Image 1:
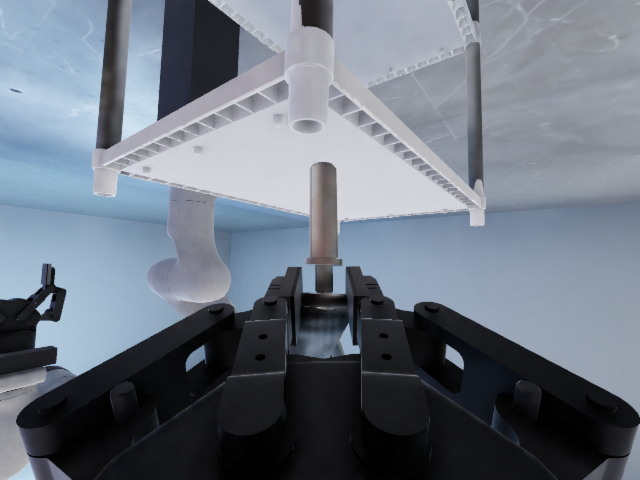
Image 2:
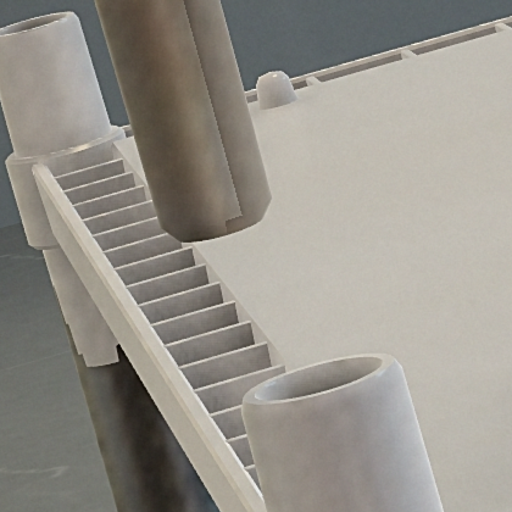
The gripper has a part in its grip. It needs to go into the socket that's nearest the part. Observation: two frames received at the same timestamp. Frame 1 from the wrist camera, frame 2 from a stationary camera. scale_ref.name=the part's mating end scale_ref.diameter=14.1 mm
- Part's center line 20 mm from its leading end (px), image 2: (179, 70)
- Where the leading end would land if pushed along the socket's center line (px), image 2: (263, 385)

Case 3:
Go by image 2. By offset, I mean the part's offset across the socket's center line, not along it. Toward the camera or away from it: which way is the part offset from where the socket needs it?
Away

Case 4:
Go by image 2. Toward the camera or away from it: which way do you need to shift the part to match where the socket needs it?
Toward
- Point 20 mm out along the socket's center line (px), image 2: (275, 220)
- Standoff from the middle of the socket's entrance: 19.6 mm
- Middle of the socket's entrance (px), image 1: (307, 127)
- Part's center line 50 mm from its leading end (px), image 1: (320, 262)
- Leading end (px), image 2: (220, 231)
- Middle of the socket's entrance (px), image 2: (318, 378)
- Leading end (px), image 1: (322, 164)

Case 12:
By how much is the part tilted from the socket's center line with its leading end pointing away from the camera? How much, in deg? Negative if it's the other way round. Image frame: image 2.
-1.2

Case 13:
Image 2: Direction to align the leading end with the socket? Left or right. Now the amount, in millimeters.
Right, 6.7 mm

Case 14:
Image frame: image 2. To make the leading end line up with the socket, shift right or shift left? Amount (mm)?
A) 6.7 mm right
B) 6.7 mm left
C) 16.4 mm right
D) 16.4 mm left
A
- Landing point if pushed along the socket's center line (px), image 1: (323, 127)

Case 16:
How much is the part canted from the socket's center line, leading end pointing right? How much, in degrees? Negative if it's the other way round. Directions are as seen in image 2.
-1.1
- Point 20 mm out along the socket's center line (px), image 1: (307, 164)

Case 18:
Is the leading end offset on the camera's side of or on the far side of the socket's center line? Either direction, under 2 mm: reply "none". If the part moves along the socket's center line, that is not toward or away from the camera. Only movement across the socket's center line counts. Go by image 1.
none

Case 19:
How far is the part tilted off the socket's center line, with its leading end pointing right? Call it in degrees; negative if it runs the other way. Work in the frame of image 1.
0.2
